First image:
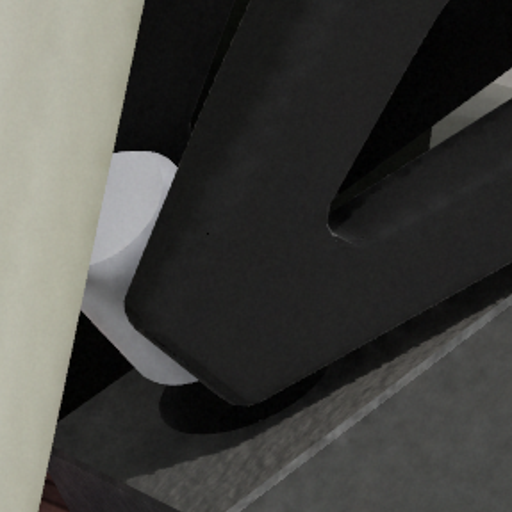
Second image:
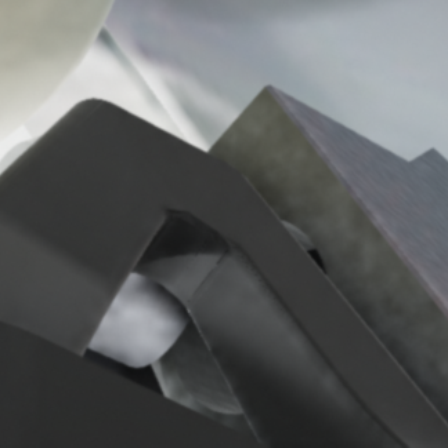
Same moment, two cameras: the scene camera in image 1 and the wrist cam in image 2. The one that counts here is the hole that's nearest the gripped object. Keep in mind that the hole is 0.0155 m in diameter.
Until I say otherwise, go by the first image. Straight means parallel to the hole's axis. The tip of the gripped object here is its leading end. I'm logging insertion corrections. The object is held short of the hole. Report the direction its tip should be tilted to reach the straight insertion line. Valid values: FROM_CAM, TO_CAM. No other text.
TO_CAM

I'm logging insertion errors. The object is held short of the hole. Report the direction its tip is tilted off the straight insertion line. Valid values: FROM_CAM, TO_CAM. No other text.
FROM_CAM

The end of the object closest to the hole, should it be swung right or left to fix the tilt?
It should be swung left.

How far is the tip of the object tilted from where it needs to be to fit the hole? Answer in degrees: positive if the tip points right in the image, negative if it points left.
+13°

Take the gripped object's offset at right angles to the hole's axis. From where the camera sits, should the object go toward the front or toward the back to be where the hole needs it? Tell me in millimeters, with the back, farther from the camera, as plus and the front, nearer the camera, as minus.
+1.6 mm

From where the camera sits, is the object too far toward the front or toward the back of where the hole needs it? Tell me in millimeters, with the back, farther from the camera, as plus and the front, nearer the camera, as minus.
-1.6 mm
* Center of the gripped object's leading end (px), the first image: (200, 314)
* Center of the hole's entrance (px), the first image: (245, 377)
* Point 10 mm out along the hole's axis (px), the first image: (199, 278)
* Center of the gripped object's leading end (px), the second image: (163, 281)
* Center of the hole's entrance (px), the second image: (246, 313)
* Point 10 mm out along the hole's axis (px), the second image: (163, 279)
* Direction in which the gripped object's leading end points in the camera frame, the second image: [0.85, 0.43, 0.31]
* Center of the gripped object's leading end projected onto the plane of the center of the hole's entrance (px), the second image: (227, 307)
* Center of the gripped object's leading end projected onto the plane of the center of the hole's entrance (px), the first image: (236, 392)
